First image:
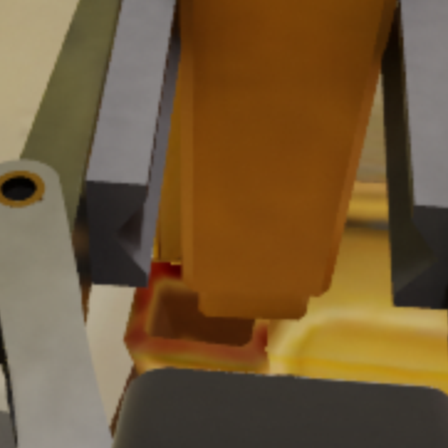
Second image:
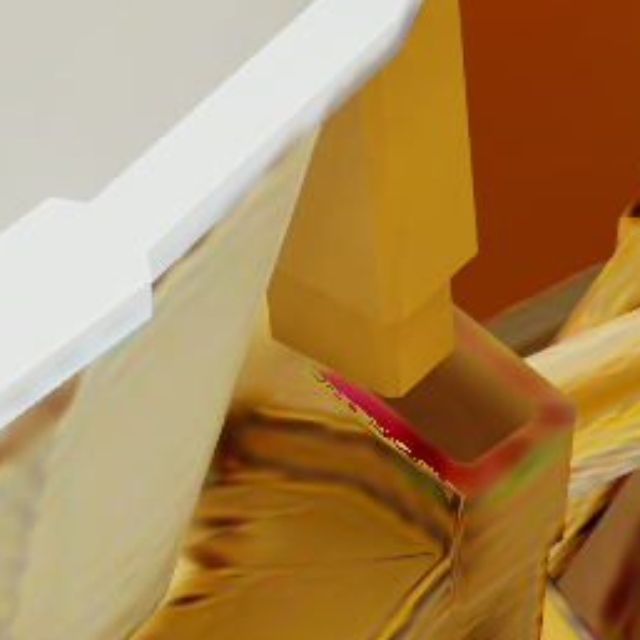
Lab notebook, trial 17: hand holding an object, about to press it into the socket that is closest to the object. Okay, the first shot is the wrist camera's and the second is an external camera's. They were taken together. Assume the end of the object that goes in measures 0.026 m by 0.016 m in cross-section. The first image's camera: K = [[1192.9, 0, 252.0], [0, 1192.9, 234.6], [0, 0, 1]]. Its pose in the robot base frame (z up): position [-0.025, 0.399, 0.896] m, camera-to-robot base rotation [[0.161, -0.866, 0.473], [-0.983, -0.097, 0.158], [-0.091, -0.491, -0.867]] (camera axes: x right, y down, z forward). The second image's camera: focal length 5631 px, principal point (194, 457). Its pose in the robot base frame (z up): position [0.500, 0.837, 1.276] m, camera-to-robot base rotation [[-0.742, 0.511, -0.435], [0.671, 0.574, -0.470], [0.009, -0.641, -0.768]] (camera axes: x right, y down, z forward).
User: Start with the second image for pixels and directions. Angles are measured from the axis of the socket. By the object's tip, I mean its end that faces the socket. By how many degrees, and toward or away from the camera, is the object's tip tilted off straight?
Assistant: 5 degrees, toward the camera.

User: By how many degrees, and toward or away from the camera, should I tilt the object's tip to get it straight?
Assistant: 5 degrees, away from the camera.

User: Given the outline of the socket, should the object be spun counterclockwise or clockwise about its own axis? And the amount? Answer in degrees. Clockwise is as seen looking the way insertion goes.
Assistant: clockwise, 8°

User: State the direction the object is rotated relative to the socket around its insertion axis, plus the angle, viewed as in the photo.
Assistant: counterclockwise, 8°

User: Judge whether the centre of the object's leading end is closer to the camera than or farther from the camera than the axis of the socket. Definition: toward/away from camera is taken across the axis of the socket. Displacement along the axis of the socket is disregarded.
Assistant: farther

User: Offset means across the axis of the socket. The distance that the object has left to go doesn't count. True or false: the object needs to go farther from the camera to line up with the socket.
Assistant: False

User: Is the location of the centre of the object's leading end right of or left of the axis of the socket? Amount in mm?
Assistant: left, 12.5 mm

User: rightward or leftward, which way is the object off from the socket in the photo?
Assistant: leftward

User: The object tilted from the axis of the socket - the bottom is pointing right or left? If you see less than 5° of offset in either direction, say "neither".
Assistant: right
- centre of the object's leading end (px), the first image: (253, 288)
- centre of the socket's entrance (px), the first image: (202, 310)
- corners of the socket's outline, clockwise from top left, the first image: (155, 274), (261, 285), (250, 348), (141, 336)
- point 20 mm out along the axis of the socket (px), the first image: (191, 273)
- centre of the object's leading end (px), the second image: (361, 337)
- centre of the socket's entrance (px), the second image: (442, 388)
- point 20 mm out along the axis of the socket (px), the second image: (447, 300)
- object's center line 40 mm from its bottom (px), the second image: (342, 138)
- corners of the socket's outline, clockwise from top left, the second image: (338, 366), (421, 309), (546, 411), (463, 470)
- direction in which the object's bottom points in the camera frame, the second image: [0.09, 0.71, 0.70]
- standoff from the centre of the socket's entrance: 4.9 mm
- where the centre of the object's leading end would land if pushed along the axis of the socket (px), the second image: (360, 358)
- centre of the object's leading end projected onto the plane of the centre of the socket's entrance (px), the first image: (254, 297)
